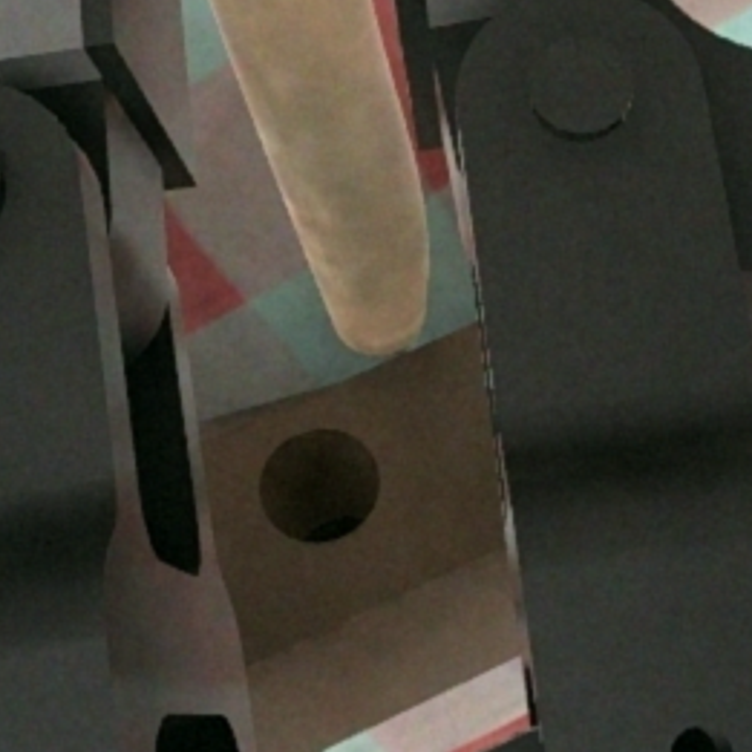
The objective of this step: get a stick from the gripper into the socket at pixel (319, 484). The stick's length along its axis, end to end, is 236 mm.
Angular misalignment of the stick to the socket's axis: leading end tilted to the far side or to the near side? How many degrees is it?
far side, 4°
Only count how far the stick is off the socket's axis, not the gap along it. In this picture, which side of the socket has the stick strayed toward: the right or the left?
It has strayed toward the right.
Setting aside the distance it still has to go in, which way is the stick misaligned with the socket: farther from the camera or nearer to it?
Farther
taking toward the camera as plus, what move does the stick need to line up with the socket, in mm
+17.0 mm
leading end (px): (379, 312)
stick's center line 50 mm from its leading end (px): (338, 123)
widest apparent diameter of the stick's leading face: 94 px
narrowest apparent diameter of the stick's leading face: 86 px
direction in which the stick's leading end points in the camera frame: [0.06, 0.47, 0.88]
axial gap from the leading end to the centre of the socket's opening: 10.9 mm
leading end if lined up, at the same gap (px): (309, 452)
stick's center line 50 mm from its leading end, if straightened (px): (338, 93)
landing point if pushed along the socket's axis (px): (386, 348)
